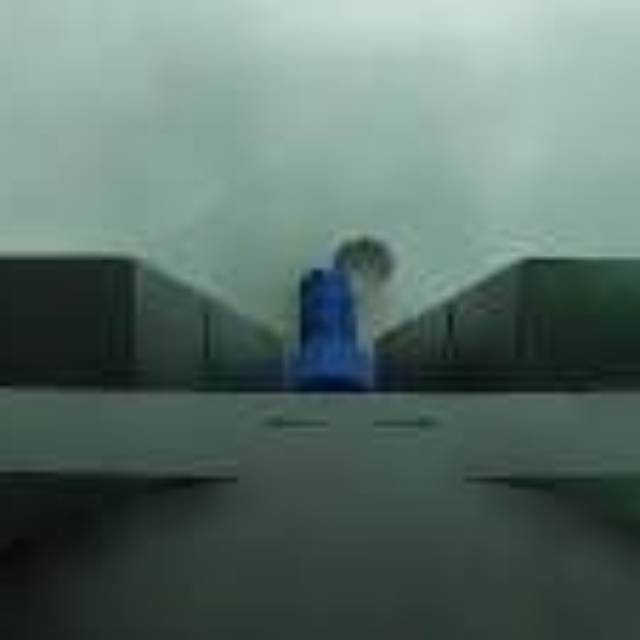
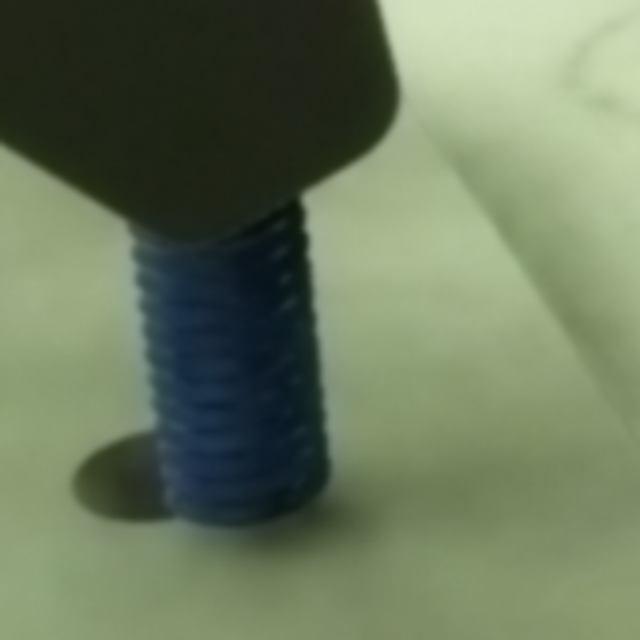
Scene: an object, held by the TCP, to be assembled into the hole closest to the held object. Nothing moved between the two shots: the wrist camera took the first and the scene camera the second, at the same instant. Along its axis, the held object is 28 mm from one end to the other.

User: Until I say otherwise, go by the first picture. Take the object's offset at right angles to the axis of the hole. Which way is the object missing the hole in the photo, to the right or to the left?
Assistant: It's missing it to the left.
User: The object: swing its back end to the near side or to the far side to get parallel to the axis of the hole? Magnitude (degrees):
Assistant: 1° to the near side
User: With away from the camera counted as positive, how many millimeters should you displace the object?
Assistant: -2.9 mm
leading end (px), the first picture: (325, 290)
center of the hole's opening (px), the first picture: (363, 265)
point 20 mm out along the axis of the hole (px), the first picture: (371, 345)
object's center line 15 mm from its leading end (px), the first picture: (327, 351)
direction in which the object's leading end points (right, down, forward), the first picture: [-0.09, -0.58, 0.81]
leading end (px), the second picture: (247, 485)
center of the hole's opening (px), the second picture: (164, 471)
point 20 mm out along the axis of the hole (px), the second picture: (105, 85)
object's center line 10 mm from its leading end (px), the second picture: (225, 292)
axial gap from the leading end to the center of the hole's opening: 1.5 mm
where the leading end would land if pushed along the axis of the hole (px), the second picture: (251, 513)
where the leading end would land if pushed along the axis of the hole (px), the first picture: (325, 284)
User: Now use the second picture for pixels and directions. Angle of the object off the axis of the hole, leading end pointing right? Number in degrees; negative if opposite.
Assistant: -1
